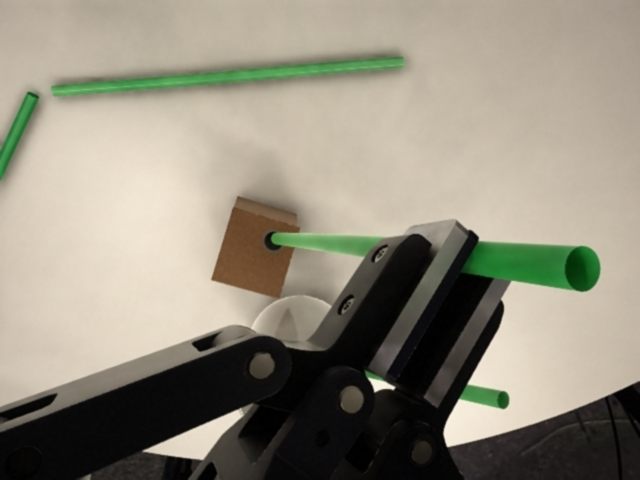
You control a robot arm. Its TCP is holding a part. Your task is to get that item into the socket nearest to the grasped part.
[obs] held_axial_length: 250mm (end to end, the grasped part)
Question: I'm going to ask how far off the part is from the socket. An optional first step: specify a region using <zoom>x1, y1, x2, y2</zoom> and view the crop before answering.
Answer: <zoom>230, 190, 330, 290</zoom>
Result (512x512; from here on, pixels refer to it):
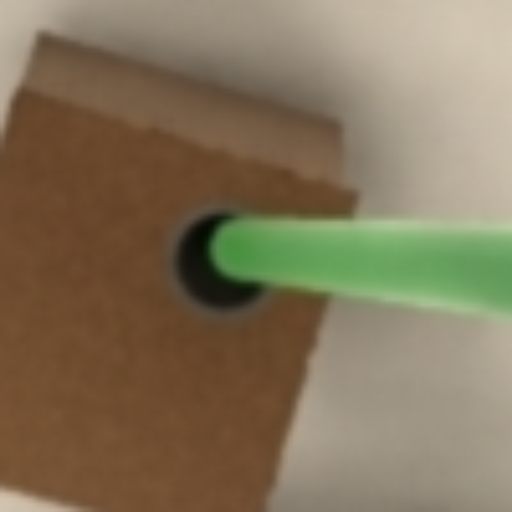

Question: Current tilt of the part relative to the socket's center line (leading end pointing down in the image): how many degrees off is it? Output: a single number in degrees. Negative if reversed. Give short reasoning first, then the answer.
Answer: Leading end at (240, 248)
50 mm back along its center line: (335, 258)
If it were straight, that would be at (274, 255)
The difference has a component of 2.7 px down in the image
At about 9.12 px/mm, that's 2.7 / 9.12 = 0.3 mm
Its tail end leans asin(0.3 / 50) = 0° that way
Answer: 0

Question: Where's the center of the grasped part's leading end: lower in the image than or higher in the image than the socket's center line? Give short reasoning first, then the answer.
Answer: Leading end at (240, 248), socket at (224, 262)
Gap along the axis ≈ 22.4 mm
Pushed straight in, it lands at (228, 246)
Its miss has a component of 15.9 px up in the image
Scale that way ≈ 7.25 px/mm
Offset = 15.9 / 7.25 = 2.2 mm
Answer: higher
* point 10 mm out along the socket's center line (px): (229, 263)
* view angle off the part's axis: 12°
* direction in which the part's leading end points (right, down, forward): [-0.29, -0.02, 0.96]
